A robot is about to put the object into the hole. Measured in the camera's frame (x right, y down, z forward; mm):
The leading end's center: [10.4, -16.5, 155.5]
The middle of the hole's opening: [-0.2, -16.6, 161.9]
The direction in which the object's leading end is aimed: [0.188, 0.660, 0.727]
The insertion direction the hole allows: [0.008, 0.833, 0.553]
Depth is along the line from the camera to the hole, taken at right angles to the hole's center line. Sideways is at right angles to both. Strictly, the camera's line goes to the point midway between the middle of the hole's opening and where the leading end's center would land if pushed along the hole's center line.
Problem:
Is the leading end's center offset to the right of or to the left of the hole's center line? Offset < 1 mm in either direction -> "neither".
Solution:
right
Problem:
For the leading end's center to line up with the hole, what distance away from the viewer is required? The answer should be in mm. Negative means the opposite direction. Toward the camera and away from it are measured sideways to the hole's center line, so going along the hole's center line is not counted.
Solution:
5
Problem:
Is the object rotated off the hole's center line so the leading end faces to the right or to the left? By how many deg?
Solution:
10° right
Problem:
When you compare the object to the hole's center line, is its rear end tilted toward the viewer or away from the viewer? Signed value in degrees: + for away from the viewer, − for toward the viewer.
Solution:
-14
